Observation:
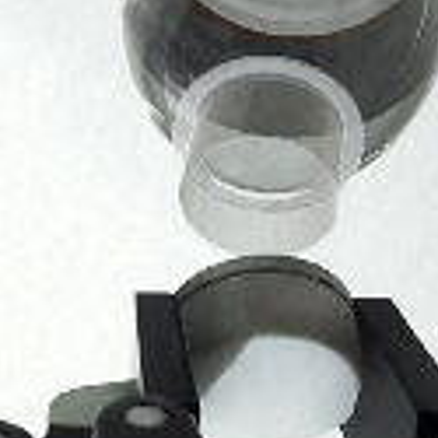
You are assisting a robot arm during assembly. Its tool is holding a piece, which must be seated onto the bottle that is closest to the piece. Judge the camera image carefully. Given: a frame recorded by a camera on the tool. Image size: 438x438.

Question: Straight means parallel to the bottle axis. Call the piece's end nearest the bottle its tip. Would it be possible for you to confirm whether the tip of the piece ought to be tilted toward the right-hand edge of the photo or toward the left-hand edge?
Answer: It ought to be tilted toward the right-hand edge.
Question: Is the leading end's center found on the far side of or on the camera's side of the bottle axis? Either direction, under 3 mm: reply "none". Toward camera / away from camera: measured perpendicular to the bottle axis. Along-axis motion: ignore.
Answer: far side
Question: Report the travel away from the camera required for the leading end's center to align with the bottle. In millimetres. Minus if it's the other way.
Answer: -15
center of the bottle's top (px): (266, 142)
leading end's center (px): (258, 322)
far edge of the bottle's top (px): (257, 214)
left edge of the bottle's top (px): (171, 131)
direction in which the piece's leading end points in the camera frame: [0.02, -0.68, 0.73]
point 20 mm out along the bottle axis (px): (255, 221)
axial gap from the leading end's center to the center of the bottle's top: 27 mm
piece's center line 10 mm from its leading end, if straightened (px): (252, 369)
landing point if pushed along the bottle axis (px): (272, 210)
